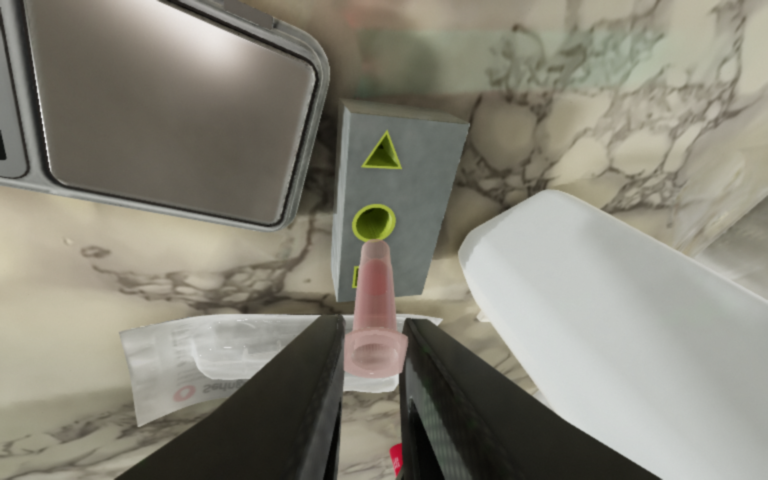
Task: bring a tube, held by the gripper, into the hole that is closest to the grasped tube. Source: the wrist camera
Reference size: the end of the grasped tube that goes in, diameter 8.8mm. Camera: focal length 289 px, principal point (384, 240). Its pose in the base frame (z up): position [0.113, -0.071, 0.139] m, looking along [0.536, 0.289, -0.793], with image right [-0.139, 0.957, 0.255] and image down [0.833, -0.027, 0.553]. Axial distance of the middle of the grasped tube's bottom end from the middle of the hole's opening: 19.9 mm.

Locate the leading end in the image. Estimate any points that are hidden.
(375, 250)

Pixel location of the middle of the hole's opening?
(374, 223)

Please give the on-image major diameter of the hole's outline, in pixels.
37 px

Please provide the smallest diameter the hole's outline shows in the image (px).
30 px

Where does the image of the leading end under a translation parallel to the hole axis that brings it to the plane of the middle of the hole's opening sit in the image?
(361, 215)

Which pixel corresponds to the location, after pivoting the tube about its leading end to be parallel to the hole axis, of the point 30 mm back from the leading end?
(411, 339)

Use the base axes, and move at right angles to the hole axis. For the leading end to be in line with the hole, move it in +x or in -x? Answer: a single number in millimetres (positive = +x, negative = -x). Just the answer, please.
+3

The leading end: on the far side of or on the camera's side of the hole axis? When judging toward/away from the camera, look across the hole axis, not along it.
camera's side

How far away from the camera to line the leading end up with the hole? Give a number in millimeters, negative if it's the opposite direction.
+5

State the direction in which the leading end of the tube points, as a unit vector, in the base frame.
[-0.05, 0.23, -0.97]

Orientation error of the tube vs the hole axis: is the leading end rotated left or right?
right

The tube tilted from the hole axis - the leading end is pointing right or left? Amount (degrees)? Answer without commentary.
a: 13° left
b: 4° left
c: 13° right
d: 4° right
c

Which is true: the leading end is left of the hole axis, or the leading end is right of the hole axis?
left

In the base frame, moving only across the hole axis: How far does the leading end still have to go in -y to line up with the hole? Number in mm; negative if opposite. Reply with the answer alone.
-5

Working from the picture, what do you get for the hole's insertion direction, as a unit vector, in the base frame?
[0.00, 0.00, -1.00]

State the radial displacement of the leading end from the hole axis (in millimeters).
6 mm
